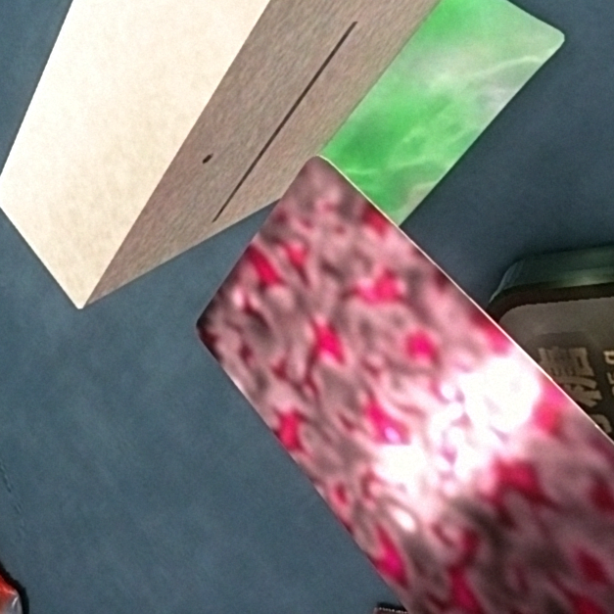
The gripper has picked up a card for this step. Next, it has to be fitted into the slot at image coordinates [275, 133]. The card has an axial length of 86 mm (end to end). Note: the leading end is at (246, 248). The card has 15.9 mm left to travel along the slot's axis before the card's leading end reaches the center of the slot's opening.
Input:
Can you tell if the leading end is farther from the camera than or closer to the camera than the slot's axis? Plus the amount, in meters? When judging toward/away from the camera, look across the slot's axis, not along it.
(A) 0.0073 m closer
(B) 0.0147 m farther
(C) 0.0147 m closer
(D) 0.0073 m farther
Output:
A
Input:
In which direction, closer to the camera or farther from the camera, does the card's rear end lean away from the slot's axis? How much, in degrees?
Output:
closer, 5 degrees
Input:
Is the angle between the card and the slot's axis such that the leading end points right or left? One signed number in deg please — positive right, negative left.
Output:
+1
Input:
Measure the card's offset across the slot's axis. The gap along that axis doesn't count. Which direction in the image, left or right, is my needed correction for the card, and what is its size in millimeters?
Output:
Right, 21.2 mm
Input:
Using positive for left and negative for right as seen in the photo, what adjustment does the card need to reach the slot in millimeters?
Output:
-21.2 mm
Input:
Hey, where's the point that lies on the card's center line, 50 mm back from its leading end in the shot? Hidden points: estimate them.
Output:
(428, 461)
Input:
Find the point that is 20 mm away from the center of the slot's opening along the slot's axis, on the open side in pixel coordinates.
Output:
(336, 195)
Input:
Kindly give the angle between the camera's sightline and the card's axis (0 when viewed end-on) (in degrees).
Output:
75 degrees
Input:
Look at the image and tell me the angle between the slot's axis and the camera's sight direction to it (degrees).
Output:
73 degrees
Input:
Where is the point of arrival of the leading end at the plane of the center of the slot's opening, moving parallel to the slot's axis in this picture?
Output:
(197, 192)
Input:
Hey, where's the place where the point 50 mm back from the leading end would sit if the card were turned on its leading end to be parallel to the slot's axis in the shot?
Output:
(428, 452)
